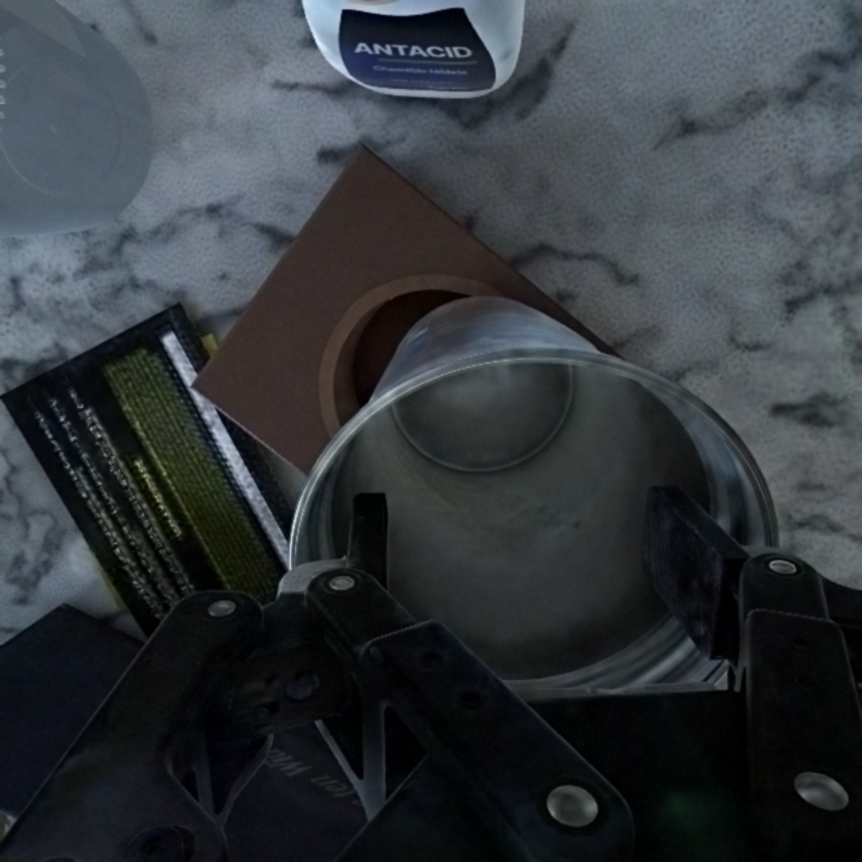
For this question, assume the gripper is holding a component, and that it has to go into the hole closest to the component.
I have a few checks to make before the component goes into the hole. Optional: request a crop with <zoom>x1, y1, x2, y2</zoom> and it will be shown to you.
<zoom>260, 110, 770, 620</zoom>
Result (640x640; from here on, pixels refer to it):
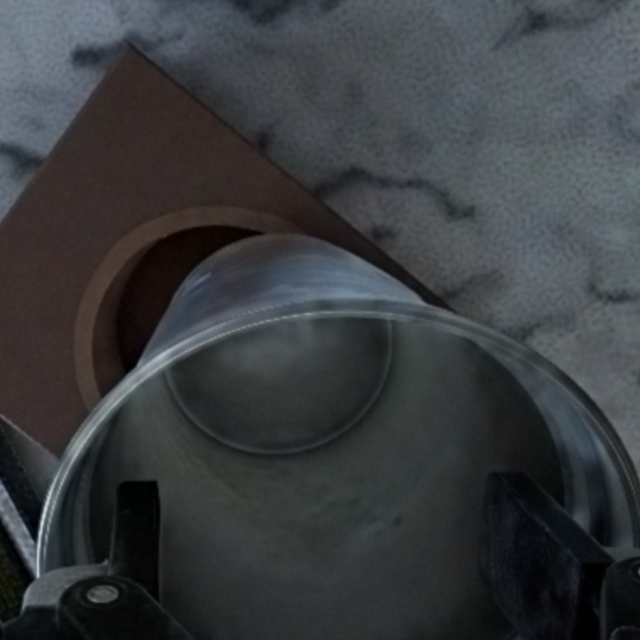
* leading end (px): (279, 344)
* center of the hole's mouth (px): (218, 354)
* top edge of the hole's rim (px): (218, 222)
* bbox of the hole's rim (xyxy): [91, 225, 347, 477]
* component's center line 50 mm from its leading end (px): (297, 416)
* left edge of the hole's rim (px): (90, 352)
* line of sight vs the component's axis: 20°
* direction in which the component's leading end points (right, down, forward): [-0.02, -0.39, 0.92]
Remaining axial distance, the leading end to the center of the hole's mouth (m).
Can't tell exactly from nearly end-on: about 0.000 to 0.021 m. A look from the side would settle it.
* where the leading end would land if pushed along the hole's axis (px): (279, 340)
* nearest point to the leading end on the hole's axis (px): (216, 359)
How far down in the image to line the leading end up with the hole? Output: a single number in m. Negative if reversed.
0.004
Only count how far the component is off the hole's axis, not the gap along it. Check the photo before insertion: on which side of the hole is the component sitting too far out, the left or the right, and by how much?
The right, 18 mm
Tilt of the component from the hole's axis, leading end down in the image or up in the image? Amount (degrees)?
up, 9°
